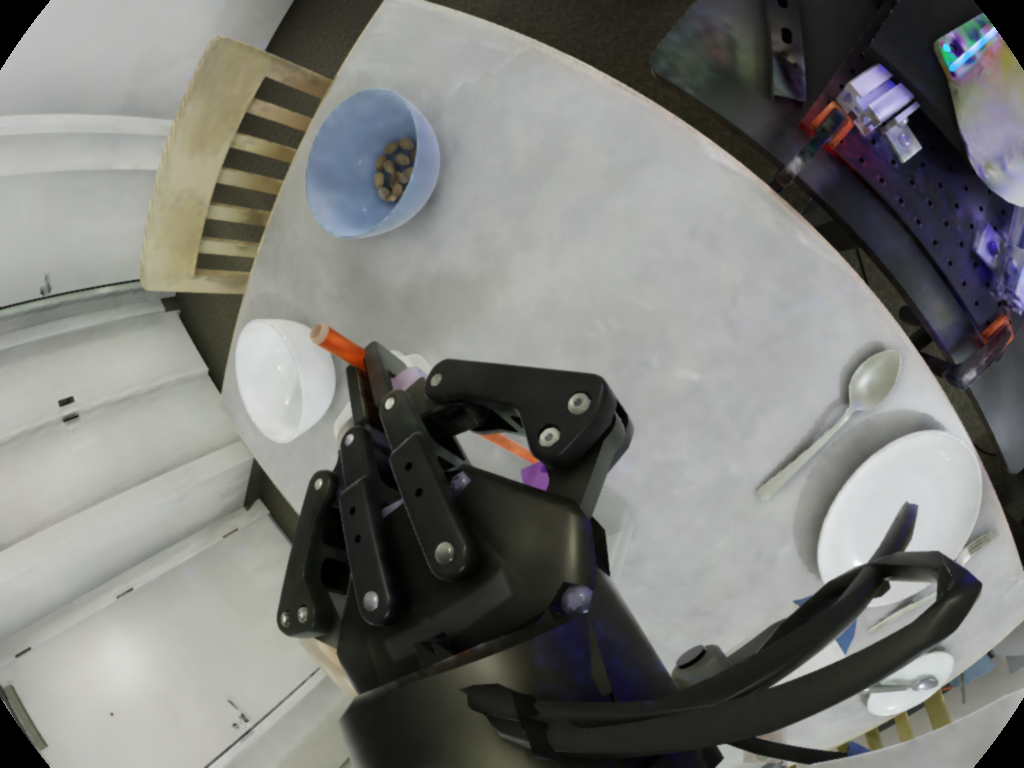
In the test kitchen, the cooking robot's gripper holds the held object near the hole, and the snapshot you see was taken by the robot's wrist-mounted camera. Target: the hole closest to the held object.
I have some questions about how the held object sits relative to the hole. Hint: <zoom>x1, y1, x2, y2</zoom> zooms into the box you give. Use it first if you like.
<zoom>480, 410, 580, 510</zoom>
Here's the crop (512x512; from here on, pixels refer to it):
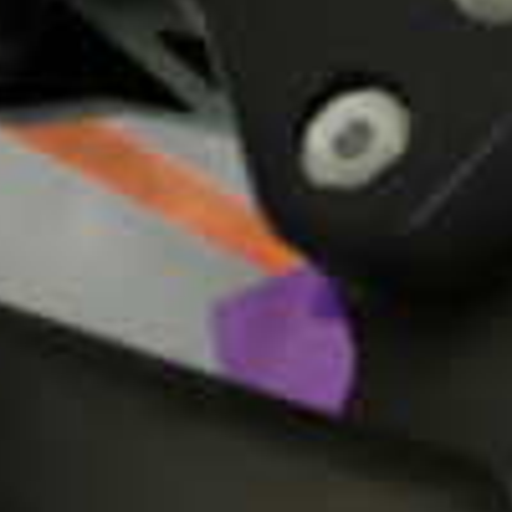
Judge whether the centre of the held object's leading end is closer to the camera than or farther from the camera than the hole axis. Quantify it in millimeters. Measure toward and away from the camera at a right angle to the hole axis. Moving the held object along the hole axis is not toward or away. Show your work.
Leading end at [278, 251], hole at [335, 297]
Gap along the axis ≈ 10.6 mm
Pushed straight in, it lands at [313, 272]
Its miss has a component of 31.3 px farther from the camera
Scale that way ≈ 4.88 px/mm
Offset = 31.3 / 4.88 = 6.4 mm
=> farther, 6.4 mm
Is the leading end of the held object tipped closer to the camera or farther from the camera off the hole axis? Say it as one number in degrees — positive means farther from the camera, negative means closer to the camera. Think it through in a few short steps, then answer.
If it were straight, the held object would be seen about 39° from end-on
It's seen about 23° from end-on
Its back end leans 39 - 23 = 16° closer to the camera, so its leading end points farther from the camera
=> 16
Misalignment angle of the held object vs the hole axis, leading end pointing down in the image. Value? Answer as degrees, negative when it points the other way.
-1
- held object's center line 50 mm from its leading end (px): [155, 183]
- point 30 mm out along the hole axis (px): [231, 237]
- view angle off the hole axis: 37°
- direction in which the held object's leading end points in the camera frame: [0.39, 0.35, 0.85]
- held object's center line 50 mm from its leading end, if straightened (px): [87, 138]
